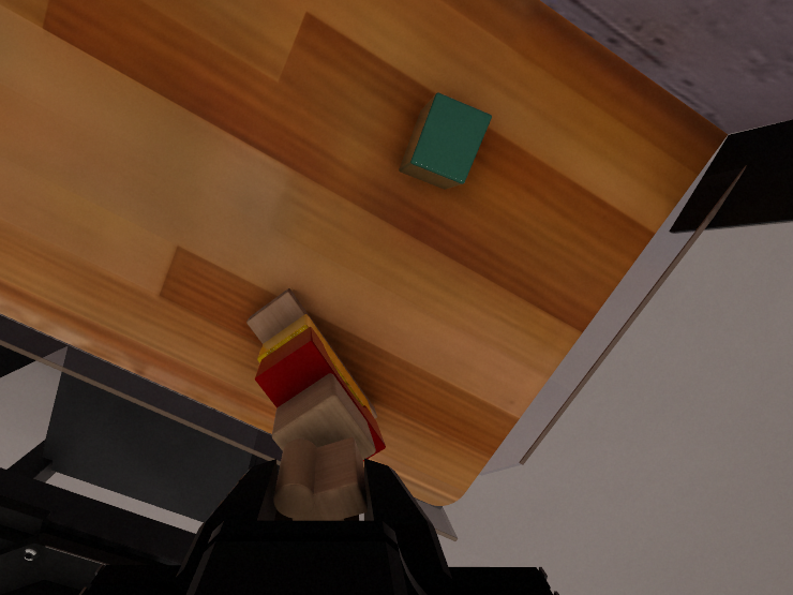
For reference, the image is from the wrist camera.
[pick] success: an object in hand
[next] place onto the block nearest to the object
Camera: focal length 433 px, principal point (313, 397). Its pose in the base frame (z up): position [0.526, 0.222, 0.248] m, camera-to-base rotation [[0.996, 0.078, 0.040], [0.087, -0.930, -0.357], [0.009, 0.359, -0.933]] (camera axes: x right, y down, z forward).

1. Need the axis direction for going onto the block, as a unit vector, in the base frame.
[0.00, 0.00, -1.00]
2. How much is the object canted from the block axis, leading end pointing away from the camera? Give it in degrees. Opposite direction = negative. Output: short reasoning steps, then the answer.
If it were straight, the object would be seen about 31° from end-on
It's seen about 34° from end-on
Its back end leans 34 - 31 = 3° away from the camera, so its leading end points towards the camera
Final answer: -3
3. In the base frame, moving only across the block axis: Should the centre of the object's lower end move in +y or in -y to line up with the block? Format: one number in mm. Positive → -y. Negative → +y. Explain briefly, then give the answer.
Move right ≈ 1.3 mm, along [0.99, 0.15, 0.00]
Move away from the camera ≈ -2.3 mm, along [0.15, -0.99, 0.00]
y: 1.3 × 0.15 + -2.3 × -0.99 = 2.5 mm
Final answer: -2.5
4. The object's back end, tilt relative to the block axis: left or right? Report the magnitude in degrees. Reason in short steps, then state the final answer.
Leading end at (322, 471)
20 mm back along its center line: (320, 509)
If it were straight, that would be at (323, 505)
The difference has a component of 3.6 px left
At about 3.31 px/mm, that's 3.6 / 3.31 = 1.1 mm
Its back end leans asin(1.1 / 20) = 3° that way, so its leading end points right
Final answer: 3 degrees left
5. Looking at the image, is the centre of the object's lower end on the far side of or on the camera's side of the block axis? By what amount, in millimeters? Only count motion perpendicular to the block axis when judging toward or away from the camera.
2.3 mm to the far side
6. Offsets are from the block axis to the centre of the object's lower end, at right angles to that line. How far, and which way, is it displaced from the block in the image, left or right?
1.3 mm left
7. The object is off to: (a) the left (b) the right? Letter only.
a
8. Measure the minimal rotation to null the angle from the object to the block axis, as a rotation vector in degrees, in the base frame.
[-4, 3, 0]
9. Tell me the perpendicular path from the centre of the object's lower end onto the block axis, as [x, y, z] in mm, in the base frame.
[0.9, 2.5, 0.0]
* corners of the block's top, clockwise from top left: (269, 437), (335, 395), (377, 453), (314, 491)
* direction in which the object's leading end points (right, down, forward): [0.04, -0.42, 0.91]
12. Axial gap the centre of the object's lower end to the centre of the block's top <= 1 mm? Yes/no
no
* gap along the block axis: 14.7 mm
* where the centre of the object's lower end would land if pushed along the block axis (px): (321, 451)
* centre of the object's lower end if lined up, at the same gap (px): (325, 465)
